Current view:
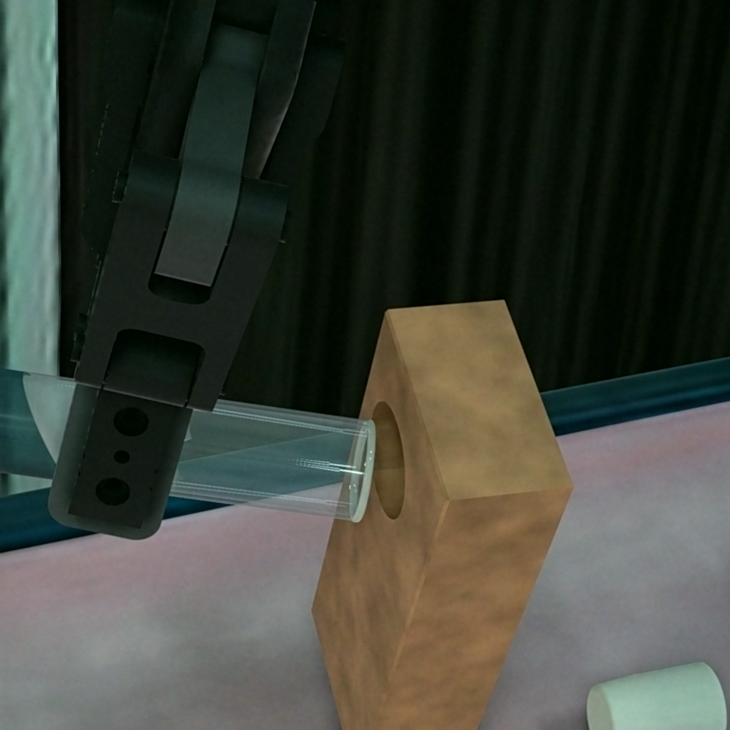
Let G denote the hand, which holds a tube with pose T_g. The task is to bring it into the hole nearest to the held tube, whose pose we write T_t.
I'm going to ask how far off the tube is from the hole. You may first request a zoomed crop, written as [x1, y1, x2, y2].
[120, 340, 400, 620]
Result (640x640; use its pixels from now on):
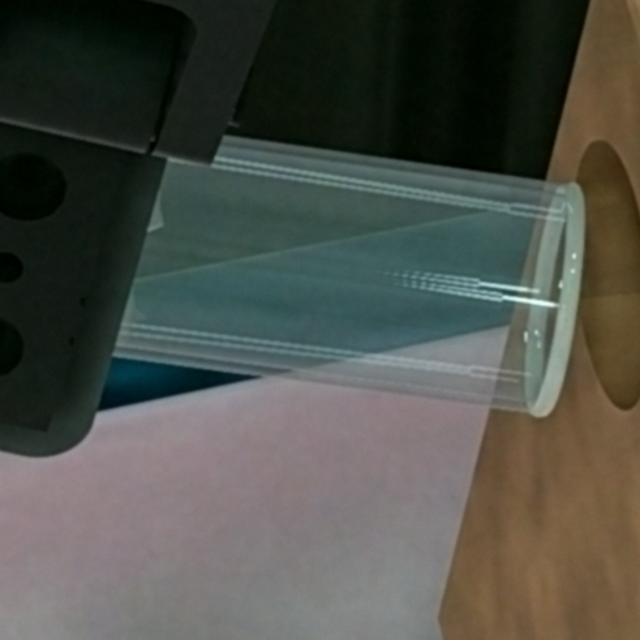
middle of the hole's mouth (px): [611, 274]
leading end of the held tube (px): [563, 300]
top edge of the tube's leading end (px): [579, 182]
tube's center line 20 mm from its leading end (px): [338, 268]
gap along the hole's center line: 3.7 mm
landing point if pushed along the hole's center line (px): [603, 295]
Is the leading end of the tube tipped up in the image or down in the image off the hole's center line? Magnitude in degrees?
13.8 degrees down
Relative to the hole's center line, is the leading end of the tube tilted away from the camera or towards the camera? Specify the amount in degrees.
7.8 degrees towards
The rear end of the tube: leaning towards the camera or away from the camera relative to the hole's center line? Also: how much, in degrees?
7.8 degrees away
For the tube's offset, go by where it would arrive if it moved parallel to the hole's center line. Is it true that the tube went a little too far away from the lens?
Yes
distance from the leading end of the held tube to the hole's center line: 3.6 mm
